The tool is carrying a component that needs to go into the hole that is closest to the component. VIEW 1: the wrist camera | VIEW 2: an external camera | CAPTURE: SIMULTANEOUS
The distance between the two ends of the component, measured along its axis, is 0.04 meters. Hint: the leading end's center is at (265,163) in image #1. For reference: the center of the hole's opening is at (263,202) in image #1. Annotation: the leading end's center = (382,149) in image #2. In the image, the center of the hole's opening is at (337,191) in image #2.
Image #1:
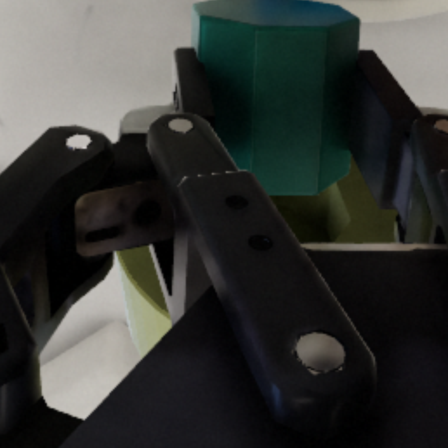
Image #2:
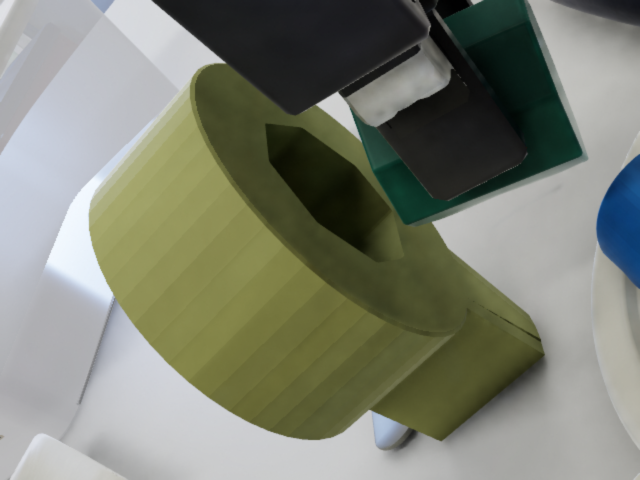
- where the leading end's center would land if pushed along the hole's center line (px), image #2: (339,193)
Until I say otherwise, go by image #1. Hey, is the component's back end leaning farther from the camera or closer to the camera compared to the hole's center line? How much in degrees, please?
farther, 22°
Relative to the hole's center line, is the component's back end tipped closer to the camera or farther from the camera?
farther
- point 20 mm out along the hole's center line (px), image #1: (264,148)
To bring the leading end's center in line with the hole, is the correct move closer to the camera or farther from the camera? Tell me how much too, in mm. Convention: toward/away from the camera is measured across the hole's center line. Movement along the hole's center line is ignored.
closer, 0.5 mm
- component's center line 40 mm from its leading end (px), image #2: (556,76)
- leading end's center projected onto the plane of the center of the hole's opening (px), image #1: (265,201)
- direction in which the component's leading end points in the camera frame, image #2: [-0.89, 0.36, 0.28]
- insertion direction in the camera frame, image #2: [-0.65, 0.65, 0.38]
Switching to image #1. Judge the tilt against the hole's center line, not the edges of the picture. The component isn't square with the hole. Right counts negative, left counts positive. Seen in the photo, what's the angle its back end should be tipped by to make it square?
2°
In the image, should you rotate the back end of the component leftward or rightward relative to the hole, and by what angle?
Leftward, 2°
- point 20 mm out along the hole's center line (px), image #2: (398,129)
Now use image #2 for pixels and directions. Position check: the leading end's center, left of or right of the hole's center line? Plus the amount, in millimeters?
right, 0.5 mm
